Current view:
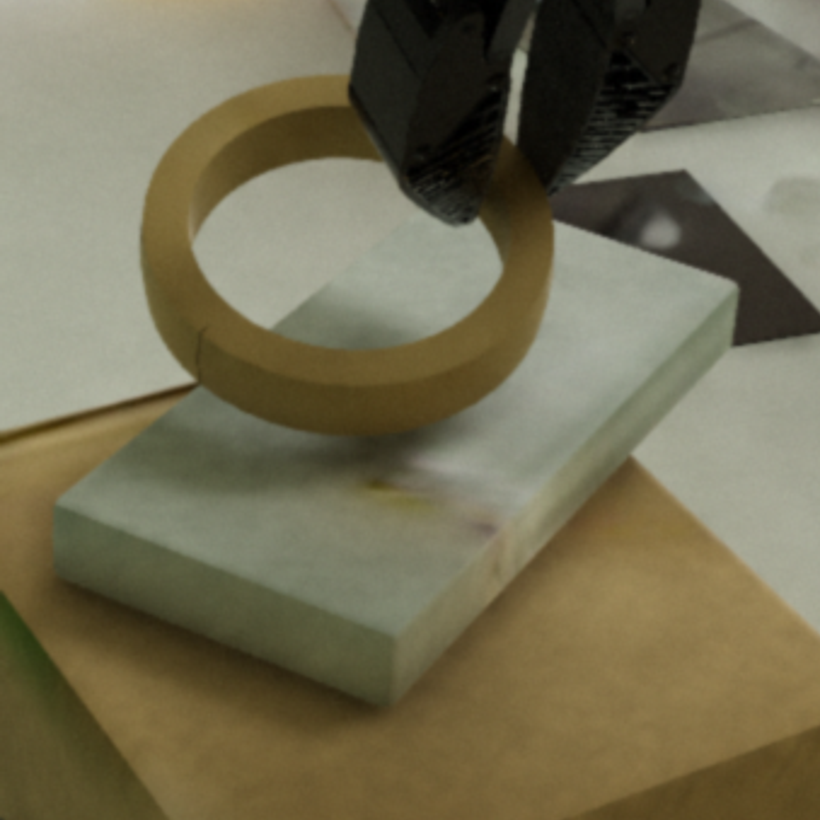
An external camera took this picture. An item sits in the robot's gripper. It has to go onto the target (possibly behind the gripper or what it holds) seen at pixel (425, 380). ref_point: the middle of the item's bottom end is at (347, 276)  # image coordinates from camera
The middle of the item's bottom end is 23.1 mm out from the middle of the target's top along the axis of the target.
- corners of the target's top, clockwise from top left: (49, 500), (448, 180), (741, 279), (394, 635)
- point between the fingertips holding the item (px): (492, 201)
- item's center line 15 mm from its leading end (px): (350, 236)
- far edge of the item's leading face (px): (358, 129)
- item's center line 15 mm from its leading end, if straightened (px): (350, 223)
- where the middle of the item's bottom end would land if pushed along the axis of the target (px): (343, 357)
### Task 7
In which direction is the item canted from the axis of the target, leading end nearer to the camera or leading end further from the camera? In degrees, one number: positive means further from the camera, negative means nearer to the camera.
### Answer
19
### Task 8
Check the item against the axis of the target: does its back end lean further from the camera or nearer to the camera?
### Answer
nearer
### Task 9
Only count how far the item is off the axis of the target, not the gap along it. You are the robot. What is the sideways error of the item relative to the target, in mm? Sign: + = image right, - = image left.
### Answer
-20 mm
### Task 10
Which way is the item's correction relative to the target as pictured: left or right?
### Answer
Right
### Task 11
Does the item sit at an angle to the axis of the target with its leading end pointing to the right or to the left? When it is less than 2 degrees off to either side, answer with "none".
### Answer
none
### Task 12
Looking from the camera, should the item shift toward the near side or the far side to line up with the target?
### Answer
Near side
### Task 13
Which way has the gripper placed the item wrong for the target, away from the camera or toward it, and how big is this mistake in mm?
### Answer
Away from the camera, 8 mm.
